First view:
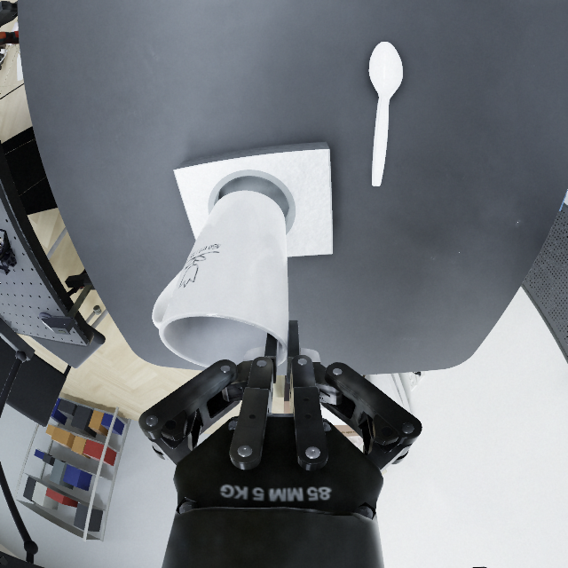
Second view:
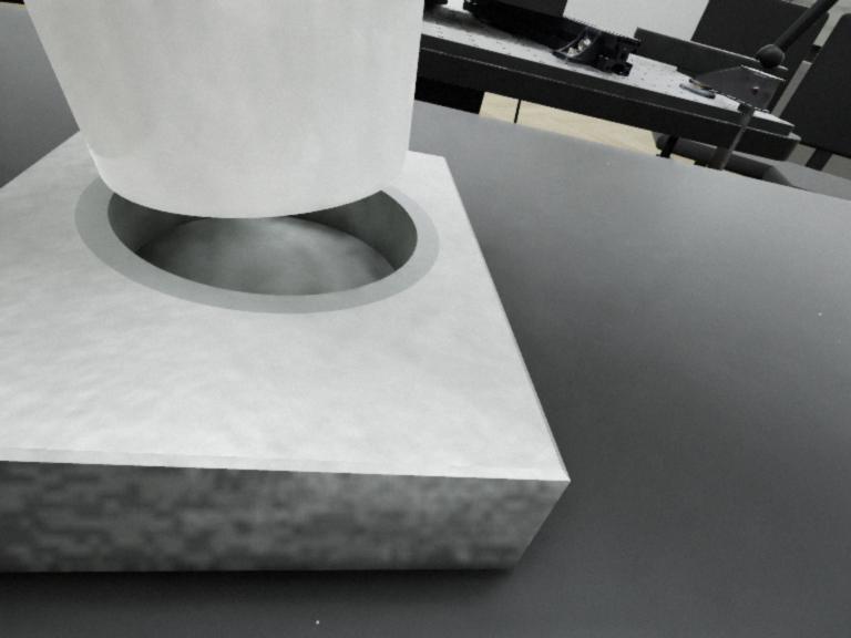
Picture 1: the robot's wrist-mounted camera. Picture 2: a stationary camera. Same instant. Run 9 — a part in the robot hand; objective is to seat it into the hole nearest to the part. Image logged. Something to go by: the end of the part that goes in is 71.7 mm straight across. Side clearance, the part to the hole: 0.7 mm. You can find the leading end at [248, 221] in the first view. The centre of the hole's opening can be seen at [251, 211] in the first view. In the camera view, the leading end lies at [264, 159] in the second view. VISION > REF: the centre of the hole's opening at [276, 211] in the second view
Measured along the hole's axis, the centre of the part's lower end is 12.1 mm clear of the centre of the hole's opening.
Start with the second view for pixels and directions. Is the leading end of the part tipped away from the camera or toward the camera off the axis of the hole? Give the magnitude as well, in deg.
toward, 3 degrees
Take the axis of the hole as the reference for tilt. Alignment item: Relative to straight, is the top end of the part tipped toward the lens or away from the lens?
The top end is tipped 3° away from the lens.
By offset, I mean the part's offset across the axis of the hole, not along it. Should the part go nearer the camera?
Yes
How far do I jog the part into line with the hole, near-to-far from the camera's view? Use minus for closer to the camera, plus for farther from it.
-2 mm
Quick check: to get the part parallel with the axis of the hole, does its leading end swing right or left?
left
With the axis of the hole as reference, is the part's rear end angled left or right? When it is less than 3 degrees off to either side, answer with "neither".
left
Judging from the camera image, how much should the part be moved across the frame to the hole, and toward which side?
3 mm toward the right
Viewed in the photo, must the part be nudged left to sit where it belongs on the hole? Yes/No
No
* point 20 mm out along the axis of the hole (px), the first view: [248, 221]
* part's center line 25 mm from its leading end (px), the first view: [244, 239]
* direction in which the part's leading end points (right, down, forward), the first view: [0.04, -0.78, 0.62]
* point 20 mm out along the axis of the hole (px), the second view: [280, 132]
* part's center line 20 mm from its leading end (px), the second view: [251, 68]
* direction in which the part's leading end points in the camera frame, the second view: [-0.05, 0.81, 0.59]
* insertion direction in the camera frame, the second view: [-0.21, 0.78, 0.58]
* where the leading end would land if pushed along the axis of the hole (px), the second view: [263, 205]
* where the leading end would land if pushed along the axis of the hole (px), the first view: [249, 214]
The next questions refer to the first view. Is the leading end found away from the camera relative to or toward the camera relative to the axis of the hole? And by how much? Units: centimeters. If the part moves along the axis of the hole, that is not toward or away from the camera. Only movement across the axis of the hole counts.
away, 0.4 cm
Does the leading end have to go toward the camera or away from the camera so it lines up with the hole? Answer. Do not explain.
toward
